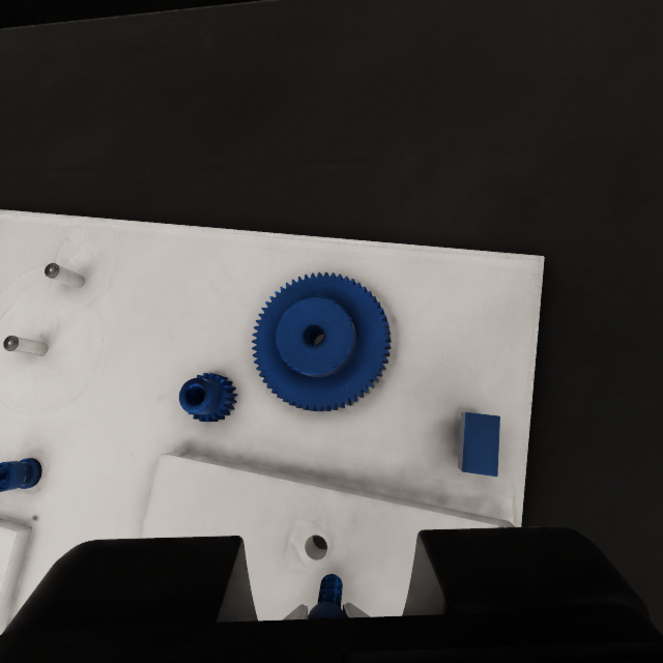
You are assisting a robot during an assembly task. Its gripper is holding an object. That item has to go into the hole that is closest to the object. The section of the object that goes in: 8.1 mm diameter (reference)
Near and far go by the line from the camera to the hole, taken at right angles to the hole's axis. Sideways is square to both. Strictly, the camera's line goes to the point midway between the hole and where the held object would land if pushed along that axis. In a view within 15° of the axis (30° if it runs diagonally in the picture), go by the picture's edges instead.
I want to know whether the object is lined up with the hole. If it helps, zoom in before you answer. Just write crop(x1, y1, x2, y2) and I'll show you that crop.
crop(270, 490, 420, 640)
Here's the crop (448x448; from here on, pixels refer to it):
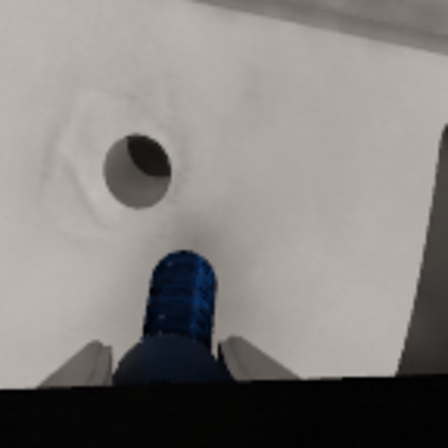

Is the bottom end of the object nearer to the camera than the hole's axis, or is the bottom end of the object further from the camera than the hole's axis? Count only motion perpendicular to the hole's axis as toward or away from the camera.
further

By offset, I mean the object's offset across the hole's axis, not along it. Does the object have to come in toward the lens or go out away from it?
in

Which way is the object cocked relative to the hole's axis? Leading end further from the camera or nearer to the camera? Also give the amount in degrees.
nearer, 7 degrees

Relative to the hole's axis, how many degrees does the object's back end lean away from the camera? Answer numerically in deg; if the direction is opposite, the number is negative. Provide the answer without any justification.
+7
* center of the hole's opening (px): (137, 171)
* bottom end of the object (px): (184, 280)
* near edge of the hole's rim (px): (155, 141)
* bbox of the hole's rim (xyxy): [104, 135, 170, 208]
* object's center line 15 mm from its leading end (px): (174, 358)
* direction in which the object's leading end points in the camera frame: [0.07, 0.00, 1.00]
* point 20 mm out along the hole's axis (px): (99, 221)
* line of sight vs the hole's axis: 20 degrees
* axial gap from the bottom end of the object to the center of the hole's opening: 4.6 mm
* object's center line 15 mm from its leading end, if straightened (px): (160, 329)
